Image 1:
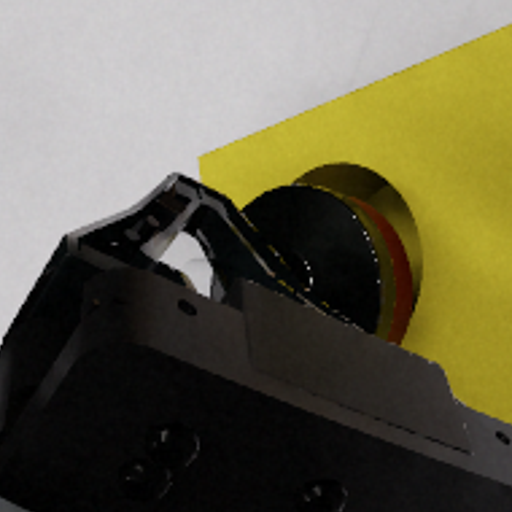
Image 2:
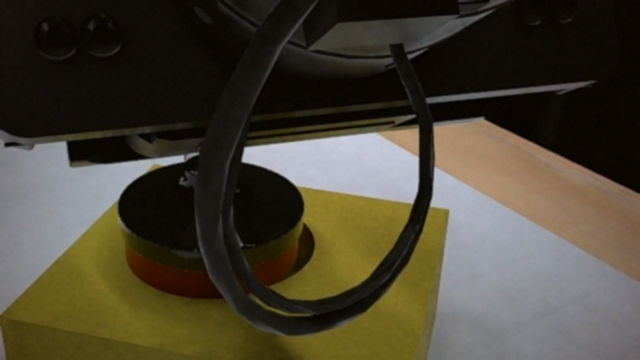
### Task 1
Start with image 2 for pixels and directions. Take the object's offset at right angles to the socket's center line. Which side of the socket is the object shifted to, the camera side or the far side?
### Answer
The camera side, 5.1 mm.
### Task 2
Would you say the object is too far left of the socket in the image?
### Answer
Yes
